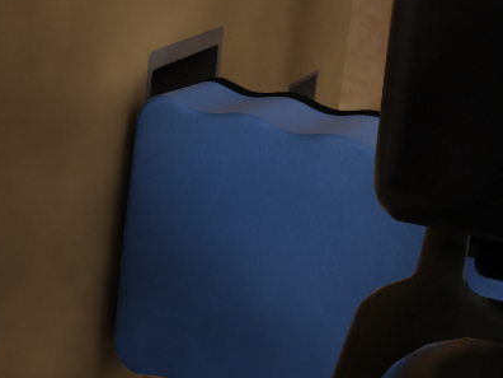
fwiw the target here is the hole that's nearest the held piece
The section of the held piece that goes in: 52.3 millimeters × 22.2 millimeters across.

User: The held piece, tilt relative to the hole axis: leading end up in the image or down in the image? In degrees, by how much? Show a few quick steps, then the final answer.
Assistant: Leading end at [152, 214]
30 mm back along its center line: [301, 258]
If it were straight, that would be at [299, 261]
The difference has a component of 3.3 px up in the image
At about 5.86 px/mm, that's 3.3 / 5.86 = 0.6 mm
Its back end leans asin(0.6 / 30) = 1° that way, so its leading end points down in the image
Answer: 1° down
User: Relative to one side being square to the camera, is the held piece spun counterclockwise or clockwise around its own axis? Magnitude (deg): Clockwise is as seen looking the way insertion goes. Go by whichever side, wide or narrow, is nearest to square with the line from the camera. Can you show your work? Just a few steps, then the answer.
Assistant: Across its leading end, its midline runs from [139, 333] to [166, 90]
Square to the camera, that would run from [113, 342] to [189, 92]
So it's rolled about 23° counterclockwise
Answer: 23° counterclockwise
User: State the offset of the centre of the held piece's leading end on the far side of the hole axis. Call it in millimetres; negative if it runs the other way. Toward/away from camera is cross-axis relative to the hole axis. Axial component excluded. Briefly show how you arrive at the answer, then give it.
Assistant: Leading end at [152, 214], hole at [175, 189]
Gap along the axis ≈ 2.1 mm
Pushed straight in, it lands at [143, 211]
Its miss has a component of 24.6 px towards the camera
Scale that way ≈ 2.33 px/mm
Offset = 24.6 / 2.33 = 10.6 mm
Answer: -10.6
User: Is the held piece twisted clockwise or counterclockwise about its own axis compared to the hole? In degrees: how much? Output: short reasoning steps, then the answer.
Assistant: Across its leading end, its midline runs from [139, 333] to [166, 90]
Matched to the hole, that would run from [144, 328] to [161, 91]
So it's rolled about 5° clockwise
Answer: 5° clockwise
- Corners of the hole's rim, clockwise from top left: [152, 67], [218, 43], [194, 288], [131, 341]
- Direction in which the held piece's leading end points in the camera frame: [-0.90, -0.19, 0.39]
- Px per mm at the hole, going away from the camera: 2.2
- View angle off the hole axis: 64°
